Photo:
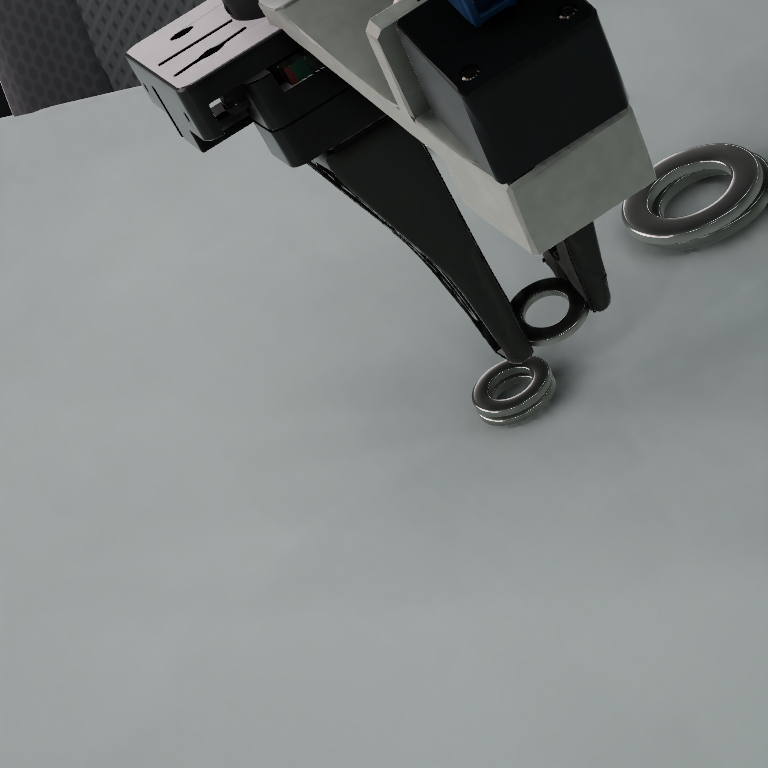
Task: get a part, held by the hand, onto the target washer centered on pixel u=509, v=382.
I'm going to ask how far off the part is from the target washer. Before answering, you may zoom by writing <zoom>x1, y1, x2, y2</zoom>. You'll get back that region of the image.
<zoom>418, 140, 768, 490</zoom>
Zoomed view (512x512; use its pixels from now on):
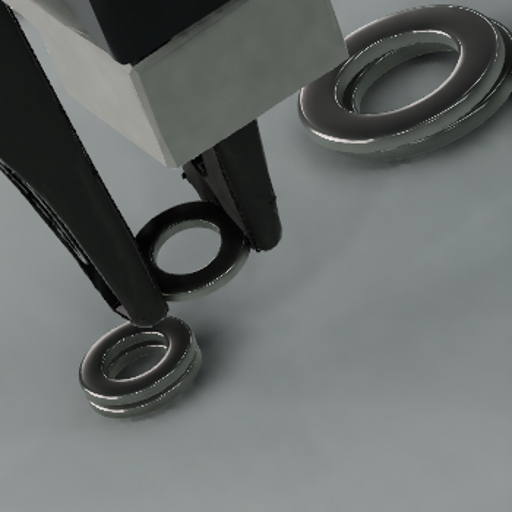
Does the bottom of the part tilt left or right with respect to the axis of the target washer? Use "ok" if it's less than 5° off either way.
ok
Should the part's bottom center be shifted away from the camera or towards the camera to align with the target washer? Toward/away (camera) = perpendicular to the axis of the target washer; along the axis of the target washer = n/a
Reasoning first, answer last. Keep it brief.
Bottom at (190, 254), target washer at (134, 354)
Gap along the axis ≈ 16.3 mm
Pushed straight on, it lands at (228, 332)
Its miss has a component of 22.4 px towards the camera
Scale that way ≈ 3.59 px/mm
Offset = 22.4 / 3.59 = 6.2 mm
=> Away
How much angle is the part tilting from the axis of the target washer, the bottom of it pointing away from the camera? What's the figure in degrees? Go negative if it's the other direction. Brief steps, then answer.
If it were straight, the part would be seen about 57° from end-on
It's seen about 46° from end-on
Its back end leans 57 - 46 = 11° towards the camera, so its bottom points away from the camera
=> 11
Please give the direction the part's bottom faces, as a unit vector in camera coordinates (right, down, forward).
[0.33, 0.64, 0.70]
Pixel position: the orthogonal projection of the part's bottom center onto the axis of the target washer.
(95, 277)
